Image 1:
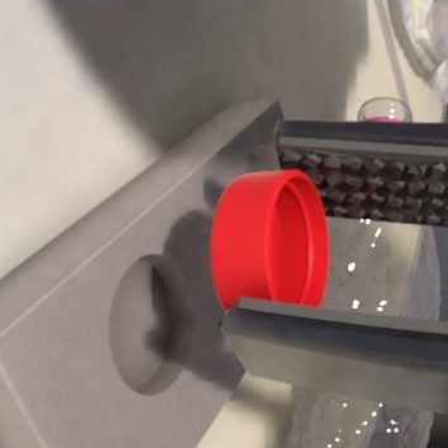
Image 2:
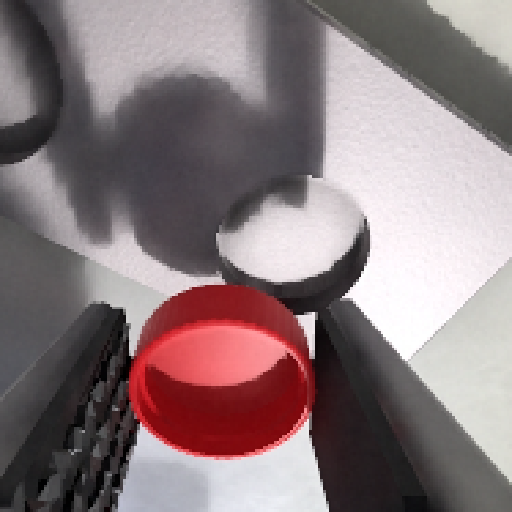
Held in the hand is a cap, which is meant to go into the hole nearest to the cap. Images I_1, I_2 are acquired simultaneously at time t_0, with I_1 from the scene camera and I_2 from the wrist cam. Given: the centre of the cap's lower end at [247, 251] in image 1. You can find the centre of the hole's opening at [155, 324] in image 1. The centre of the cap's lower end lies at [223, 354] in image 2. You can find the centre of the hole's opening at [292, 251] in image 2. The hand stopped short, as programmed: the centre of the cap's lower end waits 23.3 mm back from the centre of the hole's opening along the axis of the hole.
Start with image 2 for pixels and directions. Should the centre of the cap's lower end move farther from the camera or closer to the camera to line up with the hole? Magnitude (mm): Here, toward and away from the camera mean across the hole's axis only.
8 mm closer
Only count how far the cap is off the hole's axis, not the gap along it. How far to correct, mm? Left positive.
-14 mm
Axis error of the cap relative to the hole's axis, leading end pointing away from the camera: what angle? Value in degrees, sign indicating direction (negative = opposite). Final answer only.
0
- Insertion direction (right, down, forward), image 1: [-0.84, 0.11, 0.54]
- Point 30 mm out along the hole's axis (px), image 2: [304, 339]
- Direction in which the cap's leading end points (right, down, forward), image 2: [0.01, -0.62, 0.79]
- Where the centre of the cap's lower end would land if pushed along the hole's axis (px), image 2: [227, 287]
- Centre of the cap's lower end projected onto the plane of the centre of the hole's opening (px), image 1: [152, 253]
